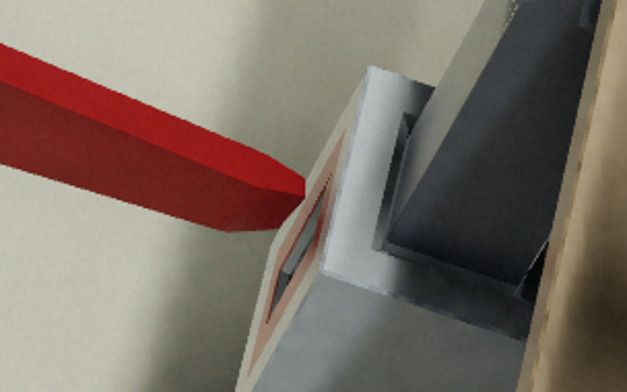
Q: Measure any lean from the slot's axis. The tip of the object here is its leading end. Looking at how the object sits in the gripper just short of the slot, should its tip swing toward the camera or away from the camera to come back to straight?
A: Its tip should swing 15° toward the camera.
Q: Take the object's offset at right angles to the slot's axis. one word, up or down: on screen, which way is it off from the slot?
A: up
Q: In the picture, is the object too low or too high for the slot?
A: It's too high in the picture.
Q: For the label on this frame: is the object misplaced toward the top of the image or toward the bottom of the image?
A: Top
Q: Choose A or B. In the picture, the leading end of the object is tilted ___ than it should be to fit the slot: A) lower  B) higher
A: B
